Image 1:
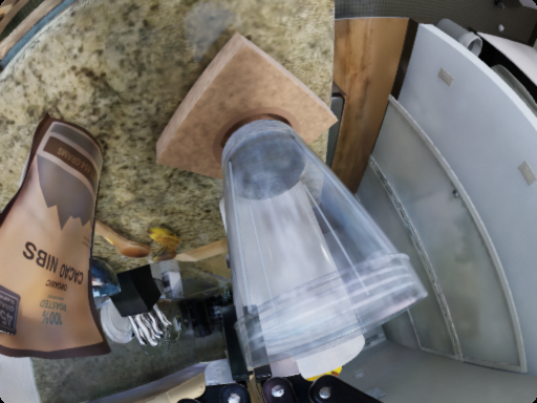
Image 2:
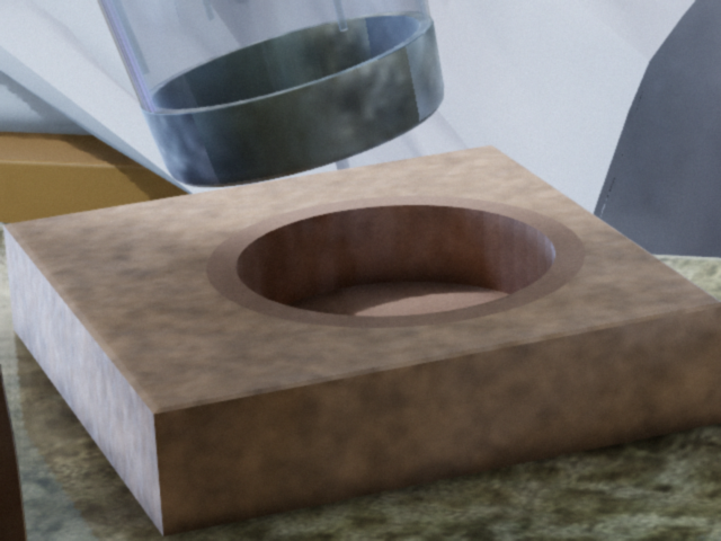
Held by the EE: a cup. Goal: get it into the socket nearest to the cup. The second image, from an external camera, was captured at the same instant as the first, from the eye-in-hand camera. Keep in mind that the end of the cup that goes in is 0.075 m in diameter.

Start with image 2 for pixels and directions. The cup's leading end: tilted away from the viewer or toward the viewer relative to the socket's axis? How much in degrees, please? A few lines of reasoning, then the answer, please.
If it were straight, the cup would be seen about 72° from end-on
It's seen about 77° from end-on
Its back end leans 77 - 72 = 5° away from the viewer, so its leading end points toward the viewer
Answer: 5° toward
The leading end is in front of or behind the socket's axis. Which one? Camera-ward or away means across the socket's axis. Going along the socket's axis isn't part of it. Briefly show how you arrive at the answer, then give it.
Image 2: leading end at [309, 139], socket at [395, 257]
Image 1: leading end at [261, 153], socket at [257, 143]
Let g be the gap along the axis, d the offset away from image 2's camera, and s the offset to the right in image 2
s ≈ -20.0 mm
In image 2 it looks 30.1 mm out along the axis: 0.94 g + 0.34 d + 0.01 s = 30.1
In image 1 it looks -0.4 mm across the axis (right is positive): 0.98 d + 0.22 s = -0.4
Solving: g = 30.8 mm, d = 4.1 mm
Answer: Behind
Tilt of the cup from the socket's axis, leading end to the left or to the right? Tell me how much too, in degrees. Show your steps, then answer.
Leading end at [309, 139]
30 mm back along its center line: [274, 25]
If it were straight, that would be at [302, 22]
The difference has a component of 27.8 px to the left
At about 4.09 px/mm, that's 27.8 / 4.09 = 6.8 mm
Its back end leans asin(6.8 / 30) = 13° that way, so its leading end points to the right
Answer: 13° right
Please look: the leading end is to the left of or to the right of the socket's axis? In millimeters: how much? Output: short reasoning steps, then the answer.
Leading end at [309, 139], socket at [395, 257]
Gap along the axis ≈ 30.6 mm
Pushed straight in, it lands at [315, 256]
Its miss has a component of 79.5 px to the left
Scale that way ≈ 3.98 px/mm
Offset = 79.5 / 3.98 = 20.0 mm
Answer: 20.0 mm left
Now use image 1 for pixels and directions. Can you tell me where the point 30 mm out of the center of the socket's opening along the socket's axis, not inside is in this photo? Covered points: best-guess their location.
[266, 165]
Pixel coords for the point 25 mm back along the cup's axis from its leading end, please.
[269, 170]
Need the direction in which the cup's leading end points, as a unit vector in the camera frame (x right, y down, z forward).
[-0.27, -0.71, 0.65]
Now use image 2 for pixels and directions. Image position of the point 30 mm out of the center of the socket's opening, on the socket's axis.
[390, 143]
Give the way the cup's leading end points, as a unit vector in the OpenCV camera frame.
[0.27, 0.92, 0.27]
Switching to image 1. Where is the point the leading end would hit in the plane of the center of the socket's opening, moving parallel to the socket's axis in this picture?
[252, 131]
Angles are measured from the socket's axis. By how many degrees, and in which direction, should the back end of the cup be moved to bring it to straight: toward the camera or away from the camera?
14°, away from the camera
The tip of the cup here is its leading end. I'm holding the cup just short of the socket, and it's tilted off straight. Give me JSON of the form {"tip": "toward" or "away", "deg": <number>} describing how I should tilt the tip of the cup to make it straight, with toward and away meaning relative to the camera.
{"tip": "toward", "deg": 14}
